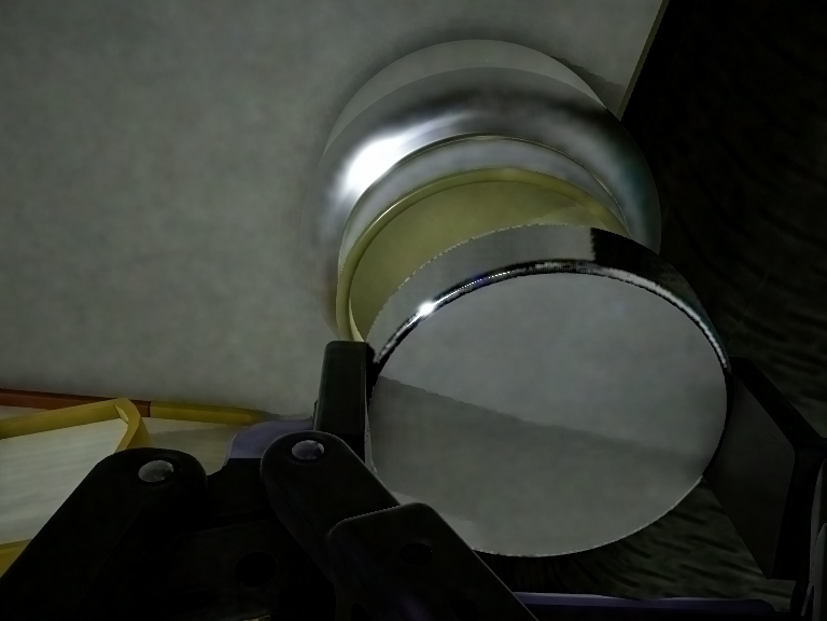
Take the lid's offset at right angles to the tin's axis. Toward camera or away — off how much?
4.0 mm away from the camera.

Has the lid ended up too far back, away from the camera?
Yes

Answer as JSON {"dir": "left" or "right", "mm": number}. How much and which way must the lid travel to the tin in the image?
{"dir": "left", "mm": 6.0}

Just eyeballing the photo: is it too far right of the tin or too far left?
It's too far right.
